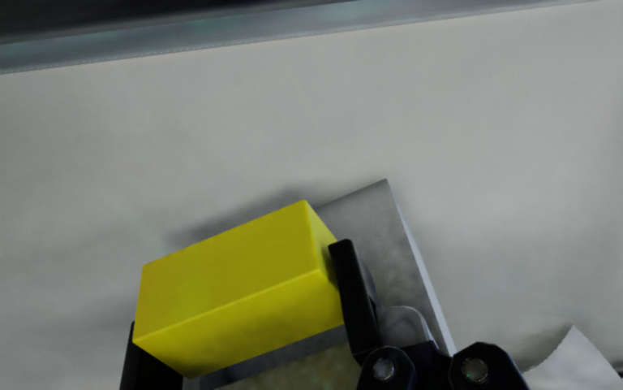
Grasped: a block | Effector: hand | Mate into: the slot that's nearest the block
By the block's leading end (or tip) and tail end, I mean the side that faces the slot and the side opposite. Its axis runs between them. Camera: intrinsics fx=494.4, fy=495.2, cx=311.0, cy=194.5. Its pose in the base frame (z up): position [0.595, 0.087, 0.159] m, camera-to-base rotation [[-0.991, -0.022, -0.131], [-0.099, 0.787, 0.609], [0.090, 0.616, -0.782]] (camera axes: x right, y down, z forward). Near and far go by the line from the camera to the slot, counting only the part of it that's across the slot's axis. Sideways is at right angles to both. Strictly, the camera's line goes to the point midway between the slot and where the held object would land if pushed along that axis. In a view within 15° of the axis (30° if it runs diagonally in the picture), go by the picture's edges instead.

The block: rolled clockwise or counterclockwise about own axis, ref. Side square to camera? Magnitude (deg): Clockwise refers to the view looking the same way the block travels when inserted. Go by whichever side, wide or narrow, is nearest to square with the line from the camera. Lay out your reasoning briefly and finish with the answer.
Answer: Across its leading end, its midline runs from [190, 342] to [353, 281]
Square to the camera, that would run from [198, 380] to [334, 250]
So it's rolled about 30° clockwise
Answer: 30° clockwise
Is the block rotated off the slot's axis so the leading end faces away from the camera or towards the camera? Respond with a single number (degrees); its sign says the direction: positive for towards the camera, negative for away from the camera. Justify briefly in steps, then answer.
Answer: If it were straight, the block would be seen about 46° from end-on
It's seen about 42° from end-on
Its tail end leans 46 - 42 = 4° towards the camera, so its leading end points away from the camera
Answer: -4
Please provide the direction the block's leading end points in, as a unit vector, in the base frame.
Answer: [-0.49, 0.87, -0.07]
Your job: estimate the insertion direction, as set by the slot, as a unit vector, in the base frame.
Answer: [-0.51, 0.86, 0.00]
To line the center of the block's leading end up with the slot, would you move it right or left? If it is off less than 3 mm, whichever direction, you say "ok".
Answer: ok
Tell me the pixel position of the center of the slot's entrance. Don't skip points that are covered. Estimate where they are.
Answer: [279, 326]
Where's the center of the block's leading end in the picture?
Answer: [269, 313]
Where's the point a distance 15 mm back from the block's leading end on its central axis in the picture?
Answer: [247, 289]
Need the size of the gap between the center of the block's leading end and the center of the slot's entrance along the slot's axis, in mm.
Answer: 7.9
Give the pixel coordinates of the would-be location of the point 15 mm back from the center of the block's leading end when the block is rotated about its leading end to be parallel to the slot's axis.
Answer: [247, 287]
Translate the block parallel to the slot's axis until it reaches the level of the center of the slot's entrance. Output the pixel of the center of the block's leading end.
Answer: [280, 326]
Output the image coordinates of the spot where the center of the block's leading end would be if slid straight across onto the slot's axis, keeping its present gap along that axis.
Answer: [268, 313]
